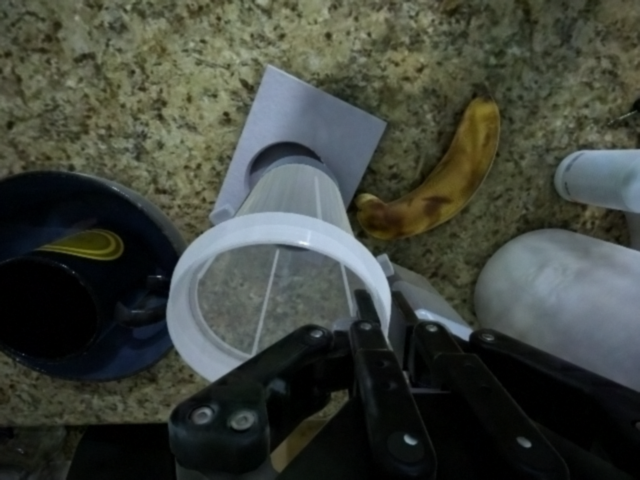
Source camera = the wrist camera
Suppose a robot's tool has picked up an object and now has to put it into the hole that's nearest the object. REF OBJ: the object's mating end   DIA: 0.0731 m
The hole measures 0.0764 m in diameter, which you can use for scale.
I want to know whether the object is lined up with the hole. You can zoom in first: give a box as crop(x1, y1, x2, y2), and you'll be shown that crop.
crop(100, 110, 430, 440)
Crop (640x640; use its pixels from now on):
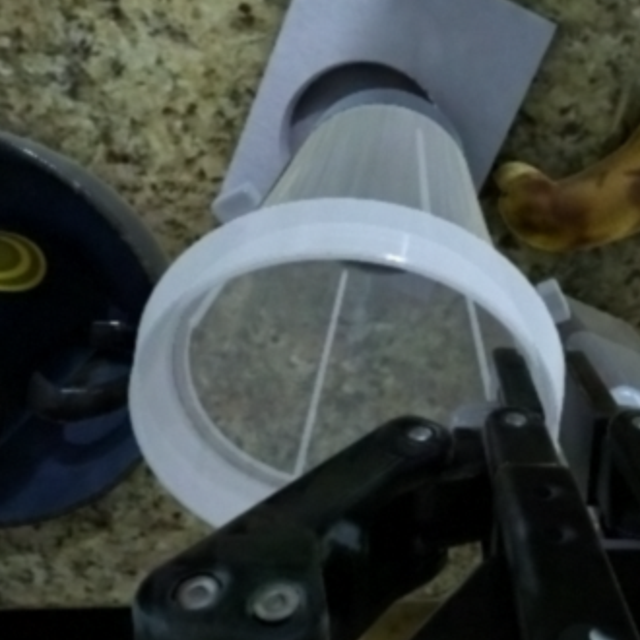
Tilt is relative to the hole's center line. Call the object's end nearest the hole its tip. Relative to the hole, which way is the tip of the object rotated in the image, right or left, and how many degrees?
Right, 2 degrees
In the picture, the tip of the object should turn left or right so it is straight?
left
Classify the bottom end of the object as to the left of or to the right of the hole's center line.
right
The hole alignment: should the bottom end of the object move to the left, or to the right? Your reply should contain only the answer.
left
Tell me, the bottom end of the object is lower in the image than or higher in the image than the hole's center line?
lower
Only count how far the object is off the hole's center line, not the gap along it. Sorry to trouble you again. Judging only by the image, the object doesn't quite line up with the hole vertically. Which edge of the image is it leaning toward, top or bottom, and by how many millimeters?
Bottom, 7.6 mm
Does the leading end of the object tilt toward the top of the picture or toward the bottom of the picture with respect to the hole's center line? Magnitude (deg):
16 deg up
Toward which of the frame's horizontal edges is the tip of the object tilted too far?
Toward the top edge
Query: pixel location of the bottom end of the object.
(385, 166)
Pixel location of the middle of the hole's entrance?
(363, 146)
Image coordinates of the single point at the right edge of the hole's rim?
(446, 146)
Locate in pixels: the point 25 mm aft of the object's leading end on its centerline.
(382, 189)
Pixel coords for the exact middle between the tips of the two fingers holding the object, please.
(535, 385)
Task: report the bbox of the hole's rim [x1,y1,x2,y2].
[279, 60, 446, 228]
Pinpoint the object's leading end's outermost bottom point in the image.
(387, 236)
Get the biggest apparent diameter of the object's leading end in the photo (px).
159
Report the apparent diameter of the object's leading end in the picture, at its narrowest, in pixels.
147
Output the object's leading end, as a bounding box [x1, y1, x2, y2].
[305, 88, 464, 235]
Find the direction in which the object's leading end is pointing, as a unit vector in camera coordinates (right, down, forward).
[0.00, -0.50, 0.87]
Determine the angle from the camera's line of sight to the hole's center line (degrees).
6
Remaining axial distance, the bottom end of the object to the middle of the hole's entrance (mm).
Unclear when looking along the axis: roughly 8 to 40 mm. A look from the side would help.
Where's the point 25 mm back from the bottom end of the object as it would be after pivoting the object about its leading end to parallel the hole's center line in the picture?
(384, 173)
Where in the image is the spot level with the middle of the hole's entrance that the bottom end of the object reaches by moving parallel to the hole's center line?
(385, 163)
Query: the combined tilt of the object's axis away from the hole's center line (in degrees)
16
